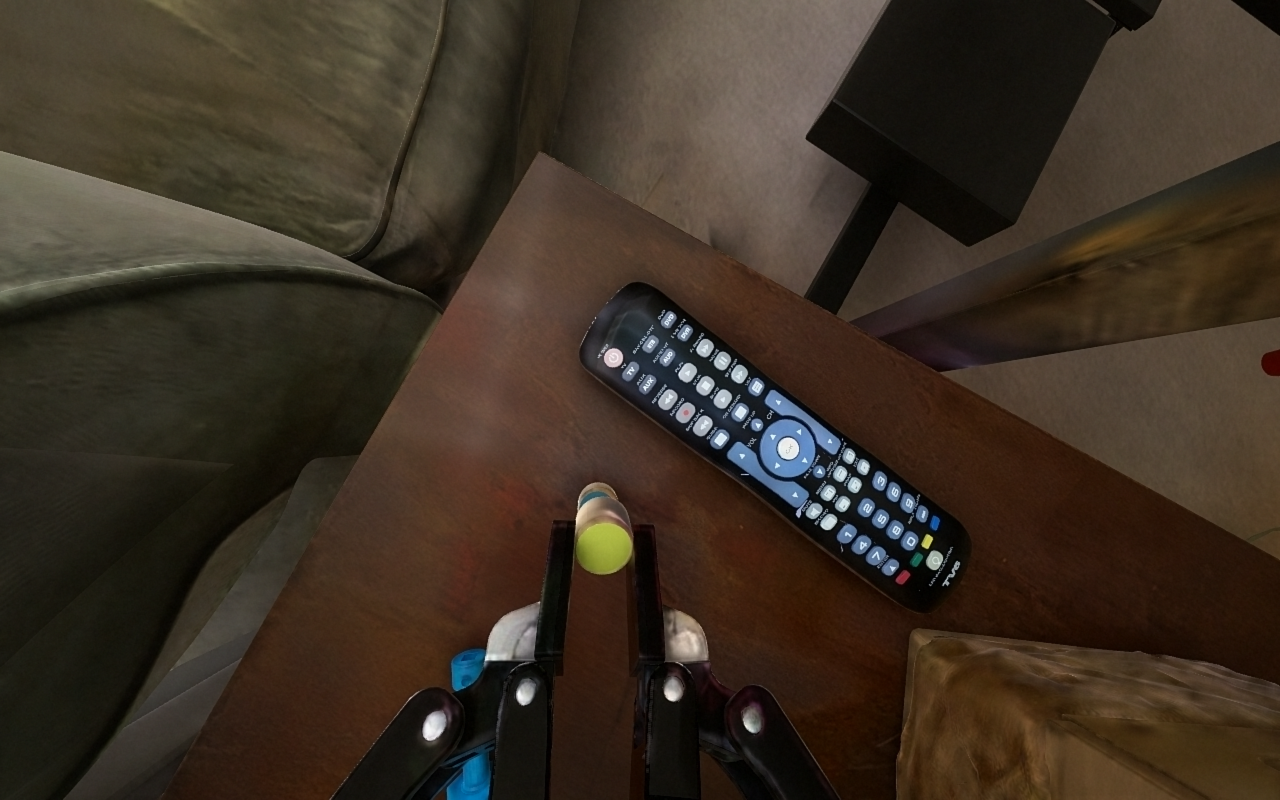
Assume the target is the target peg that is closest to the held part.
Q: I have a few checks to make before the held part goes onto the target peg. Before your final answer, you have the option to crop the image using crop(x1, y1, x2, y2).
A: crop(510, 440, 640, 570)
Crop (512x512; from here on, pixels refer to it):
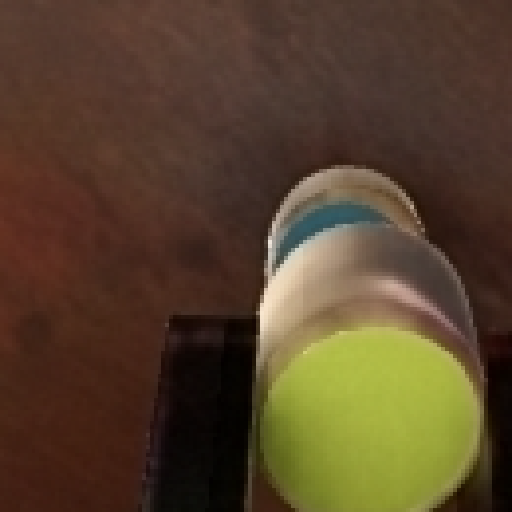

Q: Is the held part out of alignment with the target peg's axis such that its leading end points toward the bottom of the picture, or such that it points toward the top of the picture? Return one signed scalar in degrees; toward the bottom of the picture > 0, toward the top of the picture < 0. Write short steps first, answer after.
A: Leading end at (364, 320)
10 mm back along its center line: (367, 369)
If it were straight, that would be at (368, 346)
The difference has a component of 23.6 px toward the bottom of the picture
At about 12.43 px/mm, that's 23.6 / 12.43 = 1.9 mm
Its rear end leans asin(1.9 / 10) = 11° that way, so its leading end points toward the top of the picture
Answer: -11

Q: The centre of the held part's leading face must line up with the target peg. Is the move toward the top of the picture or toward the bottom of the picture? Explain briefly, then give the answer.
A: Leading end at (364, 320), target peg at (350, 271)
Gap along the axis ≈ 33.5 mm
Pushed straight on, it lands at (352, 254)
Its miss has a component of 16.7 px toward the top of the picture
Scale that way ≈ 9.38 px/mm
Offset = 16.7 / 9.38 = 1.8 mm
Answer: Down

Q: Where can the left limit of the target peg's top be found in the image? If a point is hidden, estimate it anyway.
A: (265, 273)

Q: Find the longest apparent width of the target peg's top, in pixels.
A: 172 px

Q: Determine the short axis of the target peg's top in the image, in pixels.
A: 165 px

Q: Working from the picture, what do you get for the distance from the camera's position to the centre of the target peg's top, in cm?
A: 18.4 cm

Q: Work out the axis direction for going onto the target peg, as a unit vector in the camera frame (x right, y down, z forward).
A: [-0.13, 0.08, 0.99]

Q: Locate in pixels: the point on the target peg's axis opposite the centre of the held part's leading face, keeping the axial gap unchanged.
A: (362, 341)
